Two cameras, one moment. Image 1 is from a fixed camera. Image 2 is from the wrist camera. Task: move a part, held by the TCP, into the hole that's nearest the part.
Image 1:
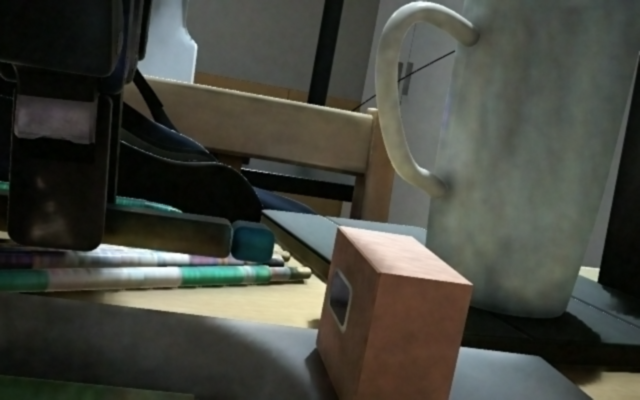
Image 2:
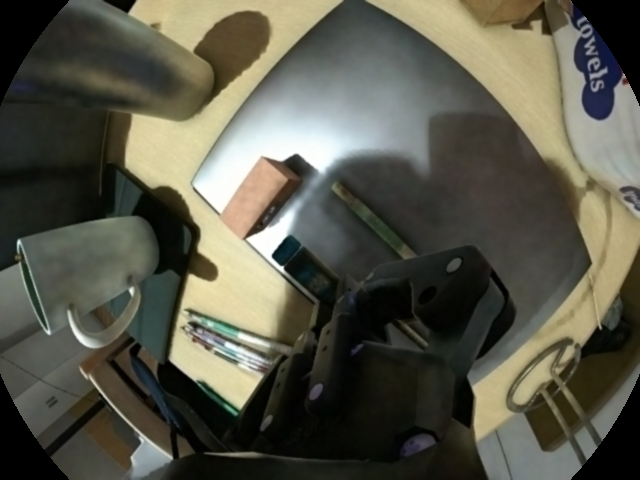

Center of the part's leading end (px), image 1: (271, 243)
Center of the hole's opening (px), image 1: (339, 297)
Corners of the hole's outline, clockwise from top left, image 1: (335, 269), (350, 290), (343, 328), (329, 303)
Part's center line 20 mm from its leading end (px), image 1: (196, 234)
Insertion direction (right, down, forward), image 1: [0.97, 0.15, 0.19]
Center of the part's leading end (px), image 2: (279, 244)
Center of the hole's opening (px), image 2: (267, 216)
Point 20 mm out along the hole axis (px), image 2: (288, 236)
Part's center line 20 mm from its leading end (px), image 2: (302, 266)
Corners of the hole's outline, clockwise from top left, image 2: (273, 205), (278, 204), (261, 226), (255, 228)
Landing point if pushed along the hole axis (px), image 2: (256, 223)
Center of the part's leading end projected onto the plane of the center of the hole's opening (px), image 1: (343, 253)

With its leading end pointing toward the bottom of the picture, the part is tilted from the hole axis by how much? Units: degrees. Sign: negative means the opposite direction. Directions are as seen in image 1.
-1

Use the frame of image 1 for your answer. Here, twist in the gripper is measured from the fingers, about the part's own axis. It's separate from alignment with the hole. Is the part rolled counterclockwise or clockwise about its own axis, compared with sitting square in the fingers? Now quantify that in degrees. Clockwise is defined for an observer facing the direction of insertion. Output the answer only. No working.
10° counterclockwise

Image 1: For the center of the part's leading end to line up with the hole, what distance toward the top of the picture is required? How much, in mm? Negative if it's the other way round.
-11.9

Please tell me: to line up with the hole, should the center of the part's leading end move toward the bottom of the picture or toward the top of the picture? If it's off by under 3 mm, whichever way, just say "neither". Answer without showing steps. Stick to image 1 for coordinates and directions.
Down

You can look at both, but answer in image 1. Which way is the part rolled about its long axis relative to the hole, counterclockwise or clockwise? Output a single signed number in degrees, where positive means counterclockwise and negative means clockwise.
6
